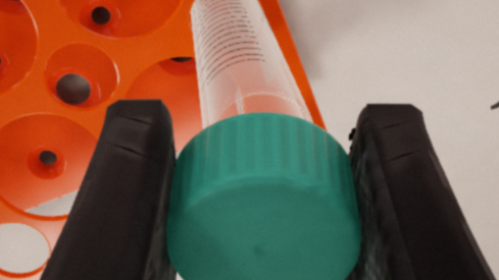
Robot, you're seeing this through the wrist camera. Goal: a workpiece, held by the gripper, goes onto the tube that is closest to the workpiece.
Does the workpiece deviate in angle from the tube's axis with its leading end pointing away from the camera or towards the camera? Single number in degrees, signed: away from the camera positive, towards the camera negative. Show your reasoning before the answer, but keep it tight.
If it were straight, the workpiece would be seen about 31° from end-on
It's seen about 42° from end-on
Its back end leans 42 - 31 = 11° away from the camera, so its leading end points towards the camera
So: -11
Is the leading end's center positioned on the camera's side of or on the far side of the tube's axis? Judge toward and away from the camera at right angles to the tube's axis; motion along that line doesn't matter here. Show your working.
Leading end at (262, 184), tube at (260, 138)
Gap along the axis ≈ 21.8 mm
Pushed straight on, it lands at (244, 110)
Its miss has a component of 31.1 px towards the camera
Scale that way ≈ 6.06 px/mm
Offset = 31.1 / 6.06 = 5.1 mm
So: Camera's side
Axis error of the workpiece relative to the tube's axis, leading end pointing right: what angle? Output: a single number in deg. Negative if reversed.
8
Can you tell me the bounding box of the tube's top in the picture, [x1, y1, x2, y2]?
[204, 87, 314, 187]
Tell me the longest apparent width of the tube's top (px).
112 px
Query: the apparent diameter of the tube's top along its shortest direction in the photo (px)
99 px
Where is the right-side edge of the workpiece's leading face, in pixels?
(353, 170)
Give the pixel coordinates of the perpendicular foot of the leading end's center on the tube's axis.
(280, 217)
